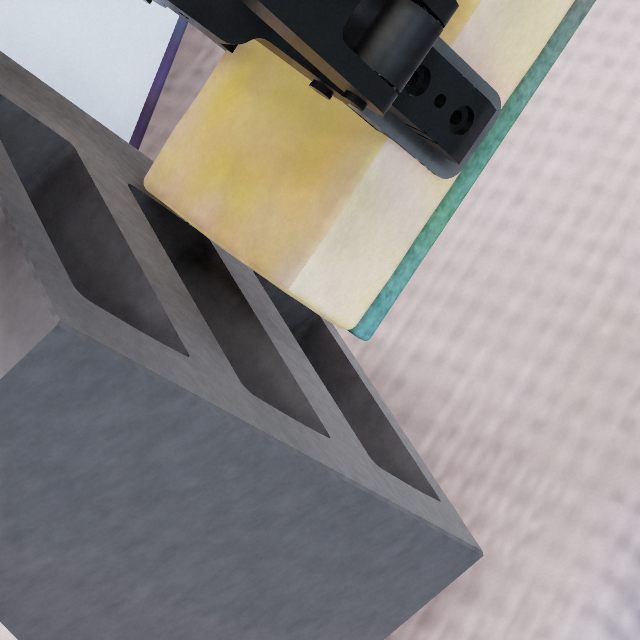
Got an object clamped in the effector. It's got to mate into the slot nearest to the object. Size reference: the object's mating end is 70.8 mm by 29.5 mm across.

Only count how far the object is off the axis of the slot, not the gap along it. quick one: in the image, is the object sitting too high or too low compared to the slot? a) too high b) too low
a

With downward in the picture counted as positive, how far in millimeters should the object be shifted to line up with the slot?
+4.4 mm

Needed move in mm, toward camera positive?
2.1 mm

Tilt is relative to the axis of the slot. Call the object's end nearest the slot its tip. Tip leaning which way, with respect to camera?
Toward the camera.

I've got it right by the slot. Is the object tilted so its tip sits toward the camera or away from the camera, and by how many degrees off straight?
Tip toward the camera, 9°

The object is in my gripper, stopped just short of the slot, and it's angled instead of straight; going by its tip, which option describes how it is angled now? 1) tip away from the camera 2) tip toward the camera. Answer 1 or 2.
2

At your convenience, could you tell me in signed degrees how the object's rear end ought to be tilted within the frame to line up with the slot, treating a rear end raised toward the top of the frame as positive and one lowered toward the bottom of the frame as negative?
-13°
